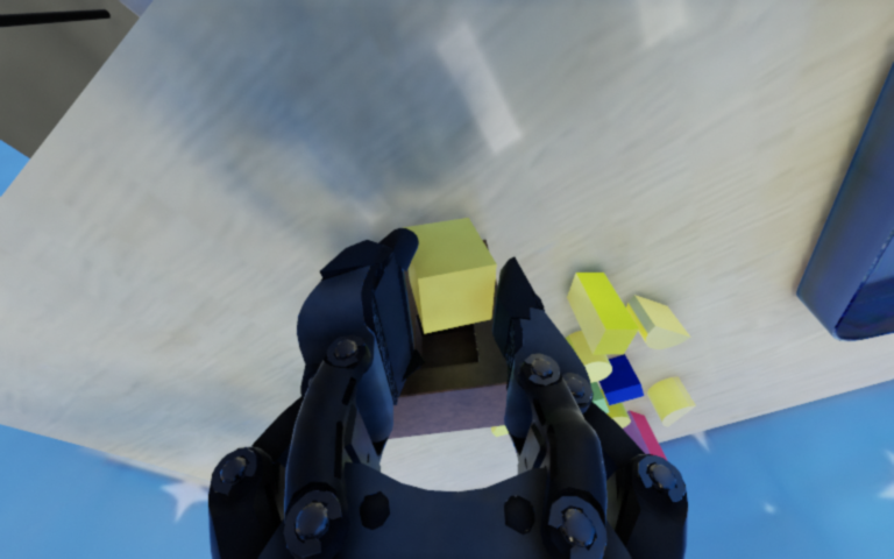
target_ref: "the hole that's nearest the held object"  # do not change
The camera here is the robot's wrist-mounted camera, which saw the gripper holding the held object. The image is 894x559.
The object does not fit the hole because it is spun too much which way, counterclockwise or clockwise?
counterclockwise

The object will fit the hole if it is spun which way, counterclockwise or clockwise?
clockwise

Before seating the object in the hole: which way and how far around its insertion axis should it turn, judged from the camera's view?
clockwise 12°

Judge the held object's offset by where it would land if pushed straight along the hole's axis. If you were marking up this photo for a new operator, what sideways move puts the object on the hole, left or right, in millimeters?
Left, 4.7 mm

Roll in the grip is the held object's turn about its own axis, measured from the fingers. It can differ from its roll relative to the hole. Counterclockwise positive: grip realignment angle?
-17°

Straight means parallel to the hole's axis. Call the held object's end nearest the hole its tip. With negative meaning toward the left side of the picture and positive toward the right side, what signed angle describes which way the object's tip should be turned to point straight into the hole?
+7°

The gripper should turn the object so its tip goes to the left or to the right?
So the tip goes to the right.

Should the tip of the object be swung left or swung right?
It should be swung right.
